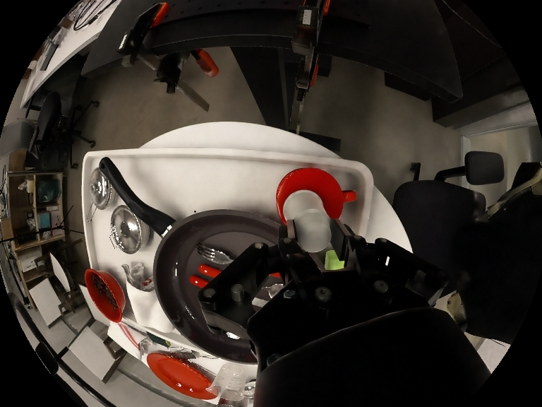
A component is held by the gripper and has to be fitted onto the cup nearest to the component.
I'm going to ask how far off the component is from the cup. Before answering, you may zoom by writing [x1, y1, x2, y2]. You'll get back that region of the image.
[210, 120, 370, 280]
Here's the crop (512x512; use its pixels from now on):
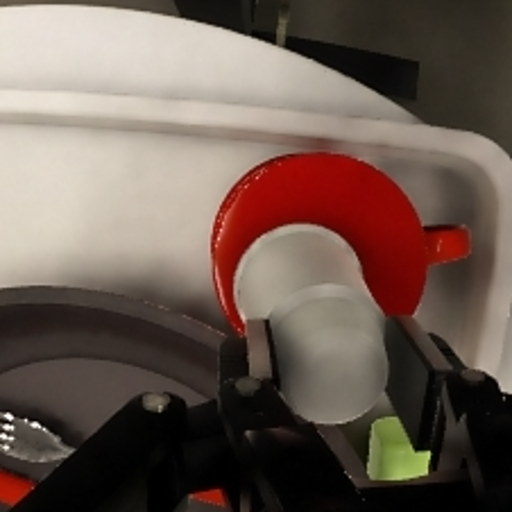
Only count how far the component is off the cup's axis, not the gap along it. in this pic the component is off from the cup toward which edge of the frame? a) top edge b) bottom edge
b
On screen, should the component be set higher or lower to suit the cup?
higher
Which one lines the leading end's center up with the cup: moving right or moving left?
right
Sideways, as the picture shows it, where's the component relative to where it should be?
Too far left
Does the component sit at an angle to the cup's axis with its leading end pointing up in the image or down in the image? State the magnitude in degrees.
12° up
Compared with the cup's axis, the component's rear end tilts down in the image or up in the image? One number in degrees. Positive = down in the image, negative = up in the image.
12
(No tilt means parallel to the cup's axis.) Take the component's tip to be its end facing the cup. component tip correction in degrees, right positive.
5
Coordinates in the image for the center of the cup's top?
(321, 263)
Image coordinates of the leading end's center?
(298, 286)
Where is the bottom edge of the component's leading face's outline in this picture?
(294, 345)
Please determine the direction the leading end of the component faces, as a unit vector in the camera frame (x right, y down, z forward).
[0.01, -0.31, 0.95]
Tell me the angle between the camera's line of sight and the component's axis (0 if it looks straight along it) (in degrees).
22
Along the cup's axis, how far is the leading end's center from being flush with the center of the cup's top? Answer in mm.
Hard to tell from nearly end-on: roughly 1 to 24 mm. A side view would help.
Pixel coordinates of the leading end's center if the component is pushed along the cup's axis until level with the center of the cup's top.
(297, 284)
